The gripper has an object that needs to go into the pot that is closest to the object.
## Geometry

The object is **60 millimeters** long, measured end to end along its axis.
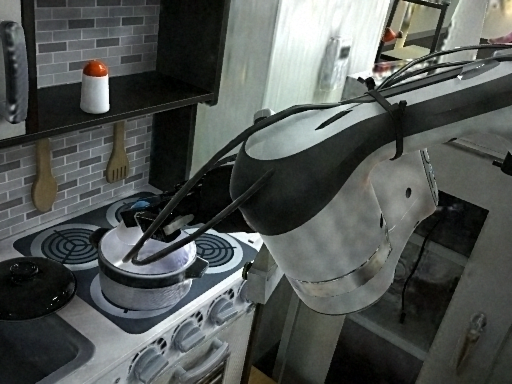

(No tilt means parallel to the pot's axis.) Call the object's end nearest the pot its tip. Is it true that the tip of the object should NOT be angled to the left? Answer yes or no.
yes

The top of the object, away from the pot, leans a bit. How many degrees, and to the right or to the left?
20° to the right

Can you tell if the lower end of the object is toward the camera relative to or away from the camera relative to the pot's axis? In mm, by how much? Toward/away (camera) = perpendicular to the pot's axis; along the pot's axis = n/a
Hard to tell from this view: probably between 7.0 mm away and 17.0 mm away. A closer look or another angle would help.

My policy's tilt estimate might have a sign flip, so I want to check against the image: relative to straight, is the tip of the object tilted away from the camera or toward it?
The tip is tilted away from the camera.

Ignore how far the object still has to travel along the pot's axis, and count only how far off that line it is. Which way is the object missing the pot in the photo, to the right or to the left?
It's missing it to the left.

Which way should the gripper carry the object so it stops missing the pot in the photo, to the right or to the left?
It should carry it to the right.
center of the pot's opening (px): (148, 245)
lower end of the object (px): (128, 234)
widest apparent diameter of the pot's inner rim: 93 px
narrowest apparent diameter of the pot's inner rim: 52 px
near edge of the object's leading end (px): (125, 244)
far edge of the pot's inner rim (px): (149, 221)
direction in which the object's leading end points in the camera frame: [-0.52, 0.63, 0.57]
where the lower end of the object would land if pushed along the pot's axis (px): (127, 240)
